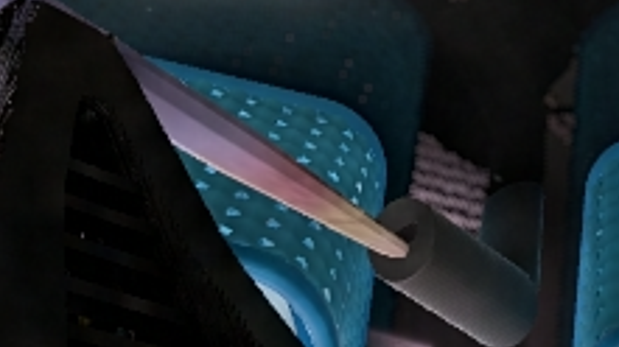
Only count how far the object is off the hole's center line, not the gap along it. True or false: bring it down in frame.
False
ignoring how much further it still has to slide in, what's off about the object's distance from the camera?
it's too close
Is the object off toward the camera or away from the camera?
toward the camera
